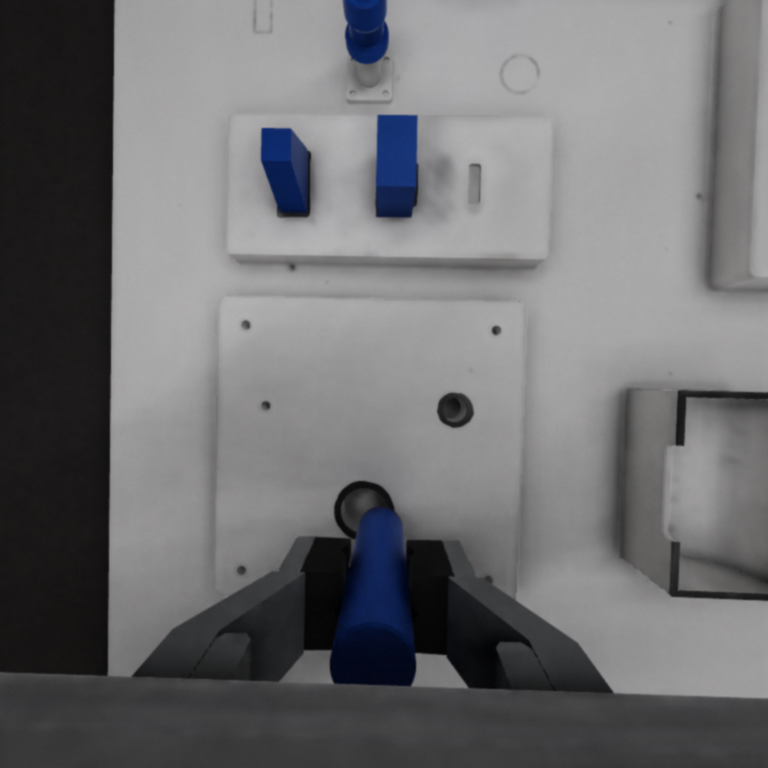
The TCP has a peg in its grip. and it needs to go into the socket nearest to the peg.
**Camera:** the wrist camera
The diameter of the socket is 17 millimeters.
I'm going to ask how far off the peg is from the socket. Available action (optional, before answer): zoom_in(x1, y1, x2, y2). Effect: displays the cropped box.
zoom_in(230, 430, 540, 740)
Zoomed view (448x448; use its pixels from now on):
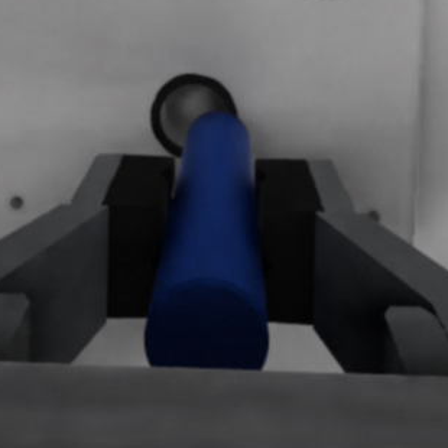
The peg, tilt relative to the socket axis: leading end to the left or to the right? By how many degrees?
0°
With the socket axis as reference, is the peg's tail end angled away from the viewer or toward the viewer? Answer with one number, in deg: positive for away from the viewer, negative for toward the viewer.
-1
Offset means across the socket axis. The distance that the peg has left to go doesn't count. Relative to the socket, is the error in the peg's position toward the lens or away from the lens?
Away from the lens
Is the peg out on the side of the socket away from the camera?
Yes
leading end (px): [217, 141]
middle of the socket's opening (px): [194, 117]
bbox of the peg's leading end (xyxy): [185, 109, 250, 174]
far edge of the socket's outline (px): [190, 151]
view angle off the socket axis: 25°
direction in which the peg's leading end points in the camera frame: [0.01, 0.00, 1.00]
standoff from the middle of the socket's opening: 1.5 mm
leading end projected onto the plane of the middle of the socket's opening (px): [217, 138]
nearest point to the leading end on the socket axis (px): [193, 120]
